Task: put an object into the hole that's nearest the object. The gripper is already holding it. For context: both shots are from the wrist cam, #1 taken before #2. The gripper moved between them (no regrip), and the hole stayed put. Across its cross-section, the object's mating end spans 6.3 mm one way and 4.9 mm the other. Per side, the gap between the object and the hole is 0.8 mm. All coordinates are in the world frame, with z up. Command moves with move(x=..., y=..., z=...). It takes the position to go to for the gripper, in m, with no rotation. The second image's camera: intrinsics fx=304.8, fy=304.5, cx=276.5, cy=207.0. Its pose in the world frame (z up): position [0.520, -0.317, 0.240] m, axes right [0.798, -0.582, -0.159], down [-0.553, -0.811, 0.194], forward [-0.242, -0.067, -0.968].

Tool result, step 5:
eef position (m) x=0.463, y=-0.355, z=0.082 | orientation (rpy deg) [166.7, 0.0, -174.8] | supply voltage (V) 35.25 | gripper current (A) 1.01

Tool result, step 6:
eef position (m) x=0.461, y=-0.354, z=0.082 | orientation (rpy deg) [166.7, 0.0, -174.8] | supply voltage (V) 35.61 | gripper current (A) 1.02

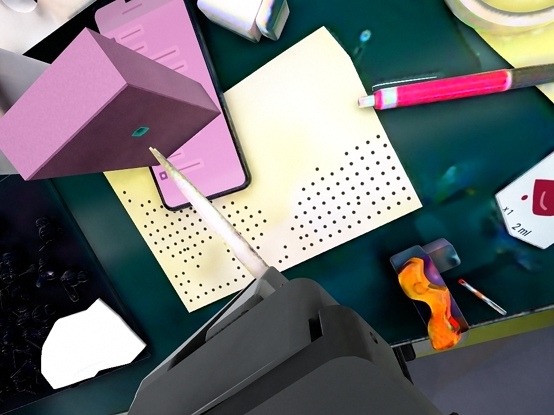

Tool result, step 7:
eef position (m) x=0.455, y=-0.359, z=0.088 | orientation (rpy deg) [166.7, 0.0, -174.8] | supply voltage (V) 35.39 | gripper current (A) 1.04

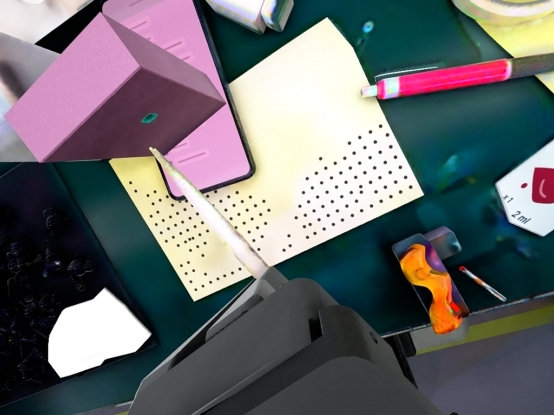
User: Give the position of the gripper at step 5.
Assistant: x=0.463, y=-0.355, z=0.082
